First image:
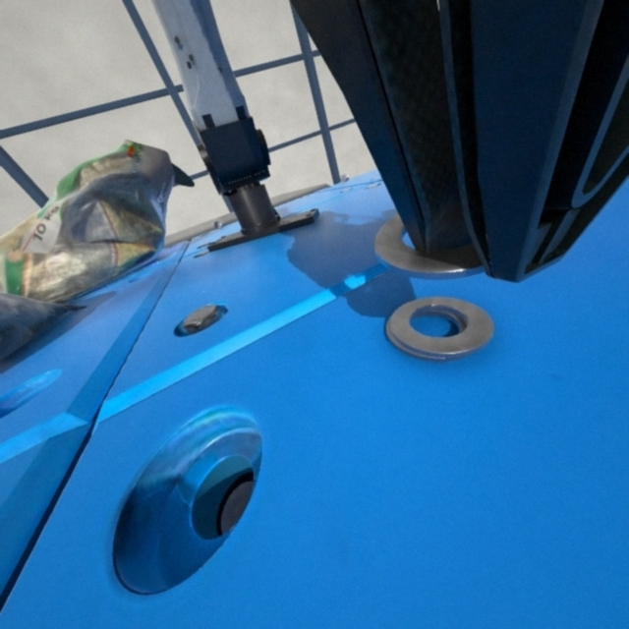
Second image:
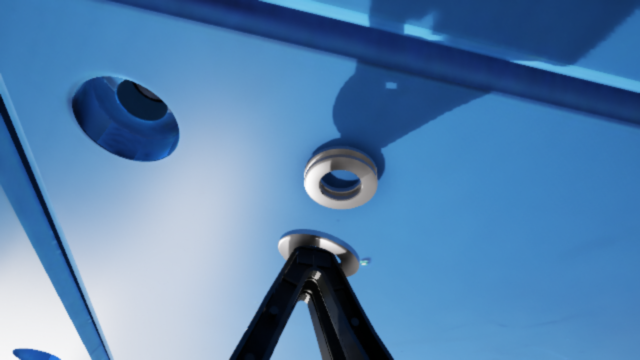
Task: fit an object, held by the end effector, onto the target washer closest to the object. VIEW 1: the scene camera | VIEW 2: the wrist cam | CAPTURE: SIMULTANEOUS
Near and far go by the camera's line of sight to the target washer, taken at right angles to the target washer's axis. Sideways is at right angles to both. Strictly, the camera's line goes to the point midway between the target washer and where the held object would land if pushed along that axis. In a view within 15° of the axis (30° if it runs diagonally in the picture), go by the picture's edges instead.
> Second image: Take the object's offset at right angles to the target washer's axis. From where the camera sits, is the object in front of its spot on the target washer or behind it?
behind

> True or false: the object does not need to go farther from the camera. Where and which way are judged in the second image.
True

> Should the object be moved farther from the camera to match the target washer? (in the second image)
No

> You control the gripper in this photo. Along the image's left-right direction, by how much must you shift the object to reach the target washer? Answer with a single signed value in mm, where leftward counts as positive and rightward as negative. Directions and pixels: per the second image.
-6.7 mm

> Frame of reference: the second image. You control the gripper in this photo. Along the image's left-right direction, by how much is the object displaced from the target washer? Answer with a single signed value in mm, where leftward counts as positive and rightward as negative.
+6.7 mm

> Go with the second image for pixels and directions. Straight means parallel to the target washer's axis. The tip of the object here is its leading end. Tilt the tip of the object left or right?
Left

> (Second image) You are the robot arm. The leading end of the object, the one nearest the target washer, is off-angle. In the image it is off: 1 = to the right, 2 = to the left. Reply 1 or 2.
1

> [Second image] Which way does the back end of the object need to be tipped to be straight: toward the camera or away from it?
The back end needs to be tipped toward the camera.

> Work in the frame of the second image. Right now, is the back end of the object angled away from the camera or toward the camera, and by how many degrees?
Away from the camera, 7 degrees
